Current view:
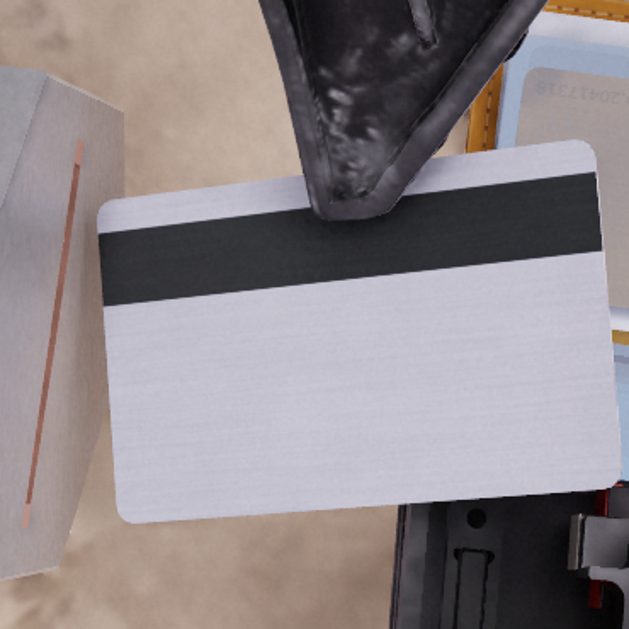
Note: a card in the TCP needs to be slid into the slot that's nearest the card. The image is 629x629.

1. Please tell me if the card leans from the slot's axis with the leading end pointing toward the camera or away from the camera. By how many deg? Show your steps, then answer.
If it were straight, the card would be seen about 74° from end-on
It's seen about 64° from end-on
Its back end leans 74 - 64 = 10° toward the camera, so its leading end points away from the camera
So: Away, 10 degrees
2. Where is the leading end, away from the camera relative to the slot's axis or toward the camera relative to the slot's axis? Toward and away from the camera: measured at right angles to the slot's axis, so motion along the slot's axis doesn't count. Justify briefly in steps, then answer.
Leading end at (107, 362), slot at (53, 333)
Gap along the axis ≈ 8.4 mm
Pushed straight in, it lands at (60, 355)
Its miss has a component of 9.7 px away from the camera
Scale that way ≈ 1.76 px/mm
Offset = 9.7 / 1.76 = 5.5 mm
So: Away
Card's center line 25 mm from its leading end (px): (245, 348)
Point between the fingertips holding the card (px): (413, 201)
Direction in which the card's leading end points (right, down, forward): [-0.92, 0.11, 0.38]
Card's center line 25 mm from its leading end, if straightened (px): (252, 383)
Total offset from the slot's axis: 6.4 mm
